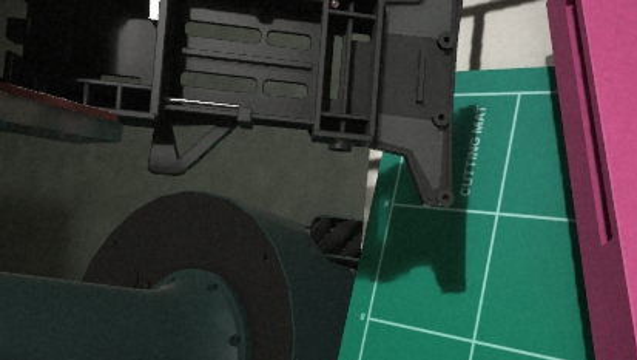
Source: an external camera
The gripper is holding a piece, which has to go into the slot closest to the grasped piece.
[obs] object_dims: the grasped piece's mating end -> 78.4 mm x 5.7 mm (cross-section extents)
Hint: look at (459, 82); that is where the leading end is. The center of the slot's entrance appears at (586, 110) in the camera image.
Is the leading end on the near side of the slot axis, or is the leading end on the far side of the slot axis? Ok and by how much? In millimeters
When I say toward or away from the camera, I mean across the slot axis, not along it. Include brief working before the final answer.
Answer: Leading end at (459, 82), slot at (586, 110)
Gap along the axis ≈ 36.6 mm
Pushed straight in, it lands at (575, 78)
Its miss has a component of 11.6 px to the far side
Scale that way ≈ 1.05 px/mm
Offset = 11.6 / 1.05 = 11.0 mm
So: 11.0 mm to the far side

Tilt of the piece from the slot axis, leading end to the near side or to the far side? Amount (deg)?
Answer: 7 deg to the far side

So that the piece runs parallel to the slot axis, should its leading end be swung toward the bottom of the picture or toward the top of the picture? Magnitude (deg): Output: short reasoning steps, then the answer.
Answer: Leading end at (459, 82)
50 mm back along its center line: (298, 63)
If it were straight, that would be at (299, 88)
The difference has a component of 24.0 px toward the top of the picture
At about 3.38 px/mm, that's 24.0 / 3.38 = 7.1 mm
Its rear end leans asin(7.1 / 50) = 8° that way, so its leading end points toward the bottom of the picture
So: 8 deg up

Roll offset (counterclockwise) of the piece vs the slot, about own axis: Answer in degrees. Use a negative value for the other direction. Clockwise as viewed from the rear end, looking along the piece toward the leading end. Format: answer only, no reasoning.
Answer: -15

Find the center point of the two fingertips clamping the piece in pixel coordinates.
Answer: (103, 34)

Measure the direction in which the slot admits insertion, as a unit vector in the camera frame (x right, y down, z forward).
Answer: [1.00, -0.04, 0.02]

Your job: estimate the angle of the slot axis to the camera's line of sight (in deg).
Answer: 72

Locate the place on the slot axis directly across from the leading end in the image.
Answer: (464, 114)
